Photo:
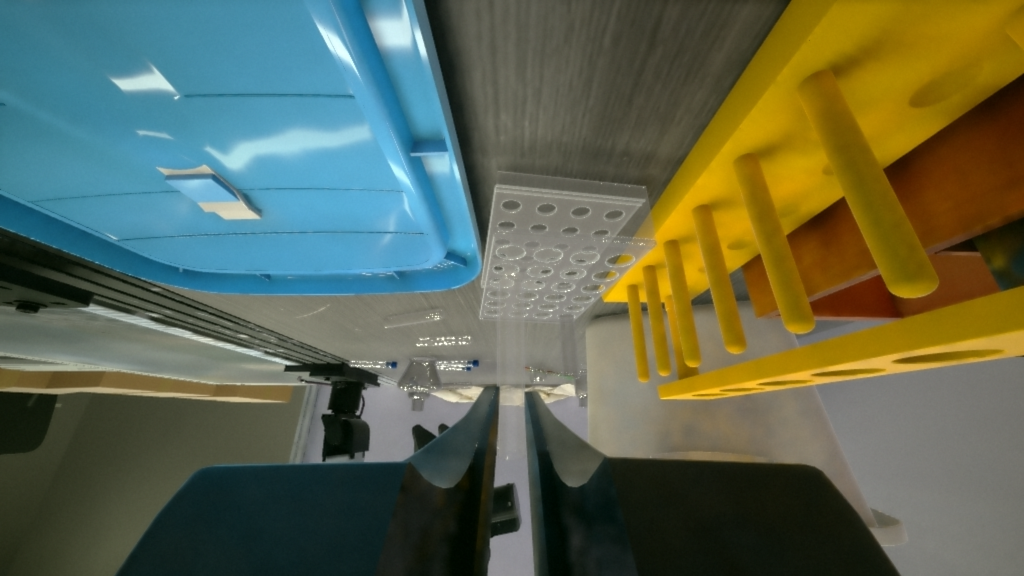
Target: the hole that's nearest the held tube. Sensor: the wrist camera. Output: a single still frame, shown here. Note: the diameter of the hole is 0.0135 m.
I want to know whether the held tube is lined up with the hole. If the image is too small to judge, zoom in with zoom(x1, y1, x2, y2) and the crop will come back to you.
zoom(440, 190, 600, 350)
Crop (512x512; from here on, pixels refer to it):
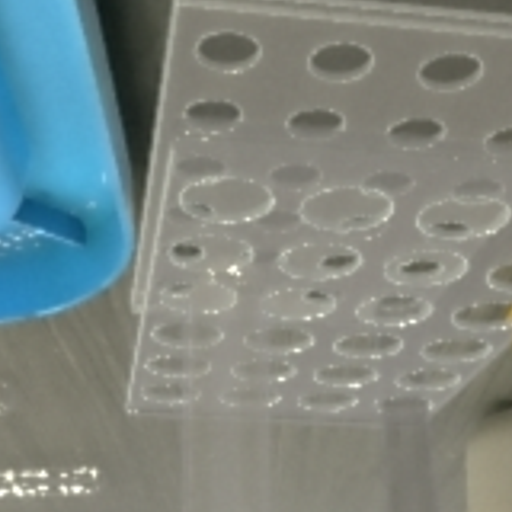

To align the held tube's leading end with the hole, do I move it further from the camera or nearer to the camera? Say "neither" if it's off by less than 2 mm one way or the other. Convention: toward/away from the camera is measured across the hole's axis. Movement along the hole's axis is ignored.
further

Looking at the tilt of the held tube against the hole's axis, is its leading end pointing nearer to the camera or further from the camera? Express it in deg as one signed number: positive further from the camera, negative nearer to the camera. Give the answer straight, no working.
-12

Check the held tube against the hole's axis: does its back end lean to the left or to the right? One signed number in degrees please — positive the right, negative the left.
1

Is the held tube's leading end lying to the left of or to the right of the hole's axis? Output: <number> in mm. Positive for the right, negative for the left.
-0.1
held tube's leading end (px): (225, 255)
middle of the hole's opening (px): (226, 201)
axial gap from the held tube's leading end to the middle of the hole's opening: 12.1 mm
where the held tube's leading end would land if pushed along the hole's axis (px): (225, 180)
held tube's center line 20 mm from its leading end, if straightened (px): (224, 389)
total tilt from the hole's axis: 12°
